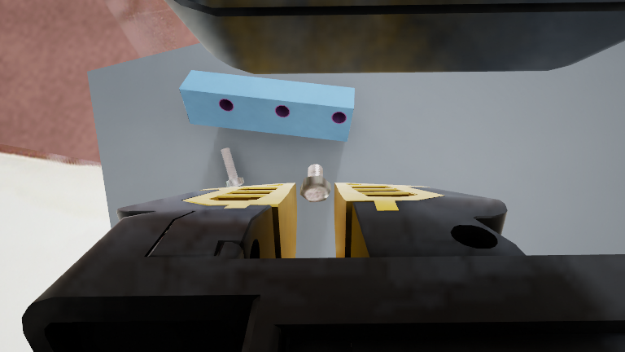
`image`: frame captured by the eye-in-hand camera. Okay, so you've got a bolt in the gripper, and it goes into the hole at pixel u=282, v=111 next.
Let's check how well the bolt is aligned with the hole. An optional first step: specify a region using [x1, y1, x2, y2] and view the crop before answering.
[230, 60, 410, 240]
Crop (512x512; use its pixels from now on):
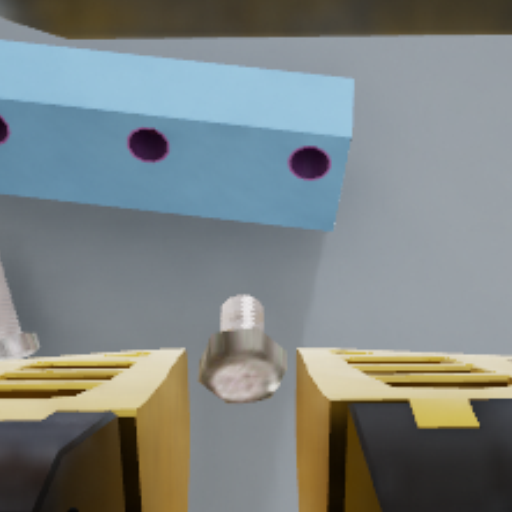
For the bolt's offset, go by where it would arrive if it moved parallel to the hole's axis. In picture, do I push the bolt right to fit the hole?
No
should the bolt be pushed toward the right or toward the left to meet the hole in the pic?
toward the left
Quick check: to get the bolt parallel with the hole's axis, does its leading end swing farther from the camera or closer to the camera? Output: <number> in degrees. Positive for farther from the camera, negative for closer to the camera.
-6
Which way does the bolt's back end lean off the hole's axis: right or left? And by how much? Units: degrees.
right, 5°
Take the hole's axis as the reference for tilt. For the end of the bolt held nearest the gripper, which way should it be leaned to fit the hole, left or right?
left
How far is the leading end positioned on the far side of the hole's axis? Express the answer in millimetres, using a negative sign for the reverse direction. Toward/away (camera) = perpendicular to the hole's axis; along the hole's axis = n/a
-7
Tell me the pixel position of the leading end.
x=242, y=310
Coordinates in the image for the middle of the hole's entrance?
x=148, y=145
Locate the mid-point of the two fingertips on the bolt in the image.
x=242, y=383
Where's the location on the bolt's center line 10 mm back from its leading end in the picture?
x=242, y=362
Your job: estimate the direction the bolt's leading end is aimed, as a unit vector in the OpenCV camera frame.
[0.01, -0.70, 0.72]
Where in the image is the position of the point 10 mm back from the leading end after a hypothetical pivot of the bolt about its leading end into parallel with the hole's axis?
x=234, y=366
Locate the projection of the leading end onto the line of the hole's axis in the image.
x=102, y=313
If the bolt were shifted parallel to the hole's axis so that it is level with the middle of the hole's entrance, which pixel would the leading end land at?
x=265, y=139
